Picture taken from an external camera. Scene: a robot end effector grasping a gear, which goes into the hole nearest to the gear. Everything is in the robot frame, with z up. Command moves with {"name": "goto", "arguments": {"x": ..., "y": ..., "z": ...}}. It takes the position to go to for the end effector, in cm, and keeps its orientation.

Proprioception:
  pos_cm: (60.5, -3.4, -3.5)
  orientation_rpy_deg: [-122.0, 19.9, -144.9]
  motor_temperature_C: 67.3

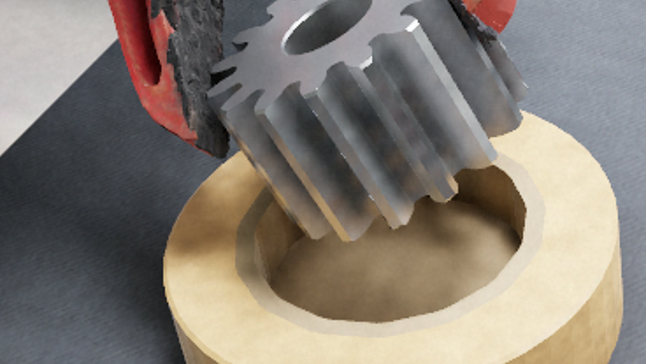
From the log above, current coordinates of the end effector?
(60.5, -3.4, -3.5)
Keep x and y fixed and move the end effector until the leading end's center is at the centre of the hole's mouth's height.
{"name": "goto", "arguments": {"x": 60.5, "y": -3.4, "z": -4.7}}
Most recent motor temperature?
67.3 C
